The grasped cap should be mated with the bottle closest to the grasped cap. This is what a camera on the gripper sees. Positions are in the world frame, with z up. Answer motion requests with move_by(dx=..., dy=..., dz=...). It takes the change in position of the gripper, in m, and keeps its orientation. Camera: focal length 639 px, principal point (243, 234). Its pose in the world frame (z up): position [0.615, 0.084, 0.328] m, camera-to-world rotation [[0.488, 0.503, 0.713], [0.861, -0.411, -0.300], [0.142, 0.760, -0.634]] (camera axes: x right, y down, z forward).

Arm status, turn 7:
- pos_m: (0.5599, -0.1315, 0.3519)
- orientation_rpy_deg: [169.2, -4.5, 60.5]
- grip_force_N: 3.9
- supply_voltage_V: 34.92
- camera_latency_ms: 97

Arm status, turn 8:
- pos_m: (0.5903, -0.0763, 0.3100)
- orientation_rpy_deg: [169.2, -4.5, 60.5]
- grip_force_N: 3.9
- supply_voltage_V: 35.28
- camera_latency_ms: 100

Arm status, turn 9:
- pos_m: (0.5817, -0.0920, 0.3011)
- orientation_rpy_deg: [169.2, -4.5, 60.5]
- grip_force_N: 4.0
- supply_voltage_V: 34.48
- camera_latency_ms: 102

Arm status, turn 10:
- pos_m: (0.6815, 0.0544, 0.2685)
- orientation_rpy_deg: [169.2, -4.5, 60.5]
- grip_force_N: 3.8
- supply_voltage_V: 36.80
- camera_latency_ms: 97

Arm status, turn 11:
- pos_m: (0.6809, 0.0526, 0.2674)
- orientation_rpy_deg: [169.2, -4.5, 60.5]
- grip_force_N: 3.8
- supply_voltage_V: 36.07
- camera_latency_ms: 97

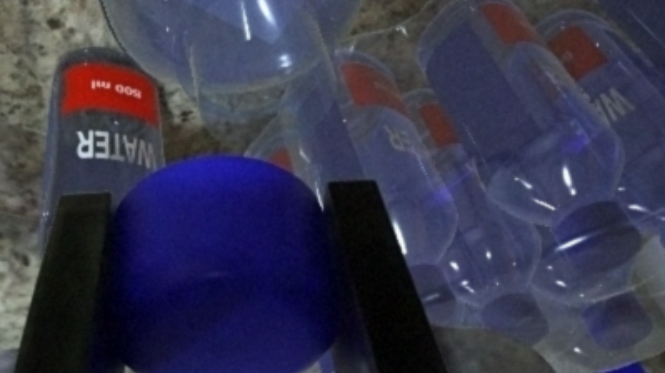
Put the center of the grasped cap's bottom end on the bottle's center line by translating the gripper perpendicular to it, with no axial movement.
move_by(dx=0.0061, dy=0.0104, dz=0.0000)
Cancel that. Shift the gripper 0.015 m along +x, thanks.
move_by(dx=0.0150, dy=0.0000, dz=0.0000)
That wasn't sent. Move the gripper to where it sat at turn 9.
move_by(dx=-0.0992, dy=-0.1446, dz=0.0337)
